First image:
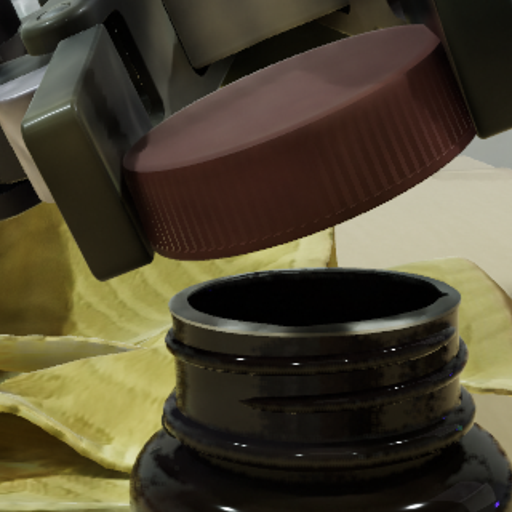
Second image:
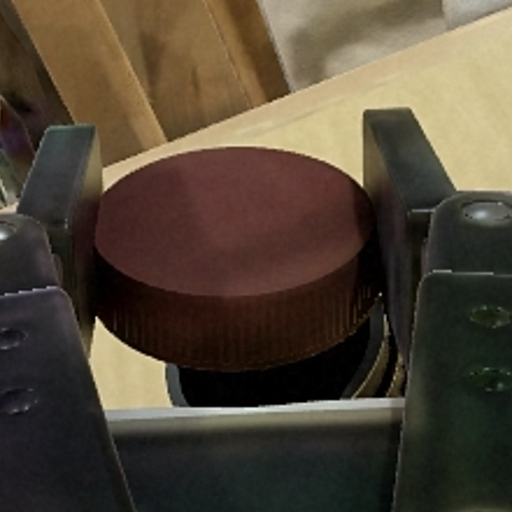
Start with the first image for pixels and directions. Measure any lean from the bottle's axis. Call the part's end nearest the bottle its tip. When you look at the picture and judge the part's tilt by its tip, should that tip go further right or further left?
The tip should go further left.
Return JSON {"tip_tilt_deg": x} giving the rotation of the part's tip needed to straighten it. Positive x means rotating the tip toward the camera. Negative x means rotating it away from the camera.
{"tip_tilt_deg": 10.7}
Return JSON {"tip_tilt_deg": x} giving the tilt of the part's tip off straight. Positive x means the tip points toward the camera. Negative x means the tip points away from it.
{"tip_tilt_deg": -10.7}
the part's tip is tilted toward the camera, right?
no
